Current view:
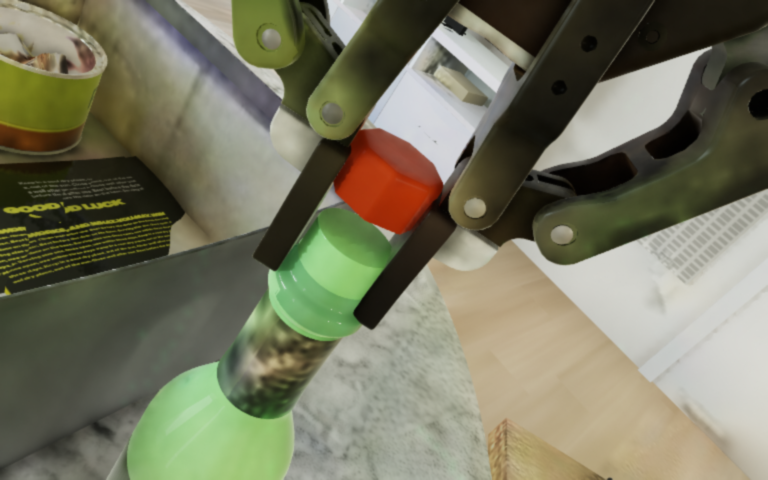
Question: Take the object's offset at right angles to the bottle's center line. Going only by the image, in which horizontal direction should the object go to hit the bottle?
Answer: Rightward
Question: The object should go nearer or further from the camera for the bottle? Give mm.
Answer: Nearer, 2 mm.
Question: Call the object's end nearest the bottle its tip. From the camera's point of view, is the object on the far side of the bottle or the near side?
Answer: The far side
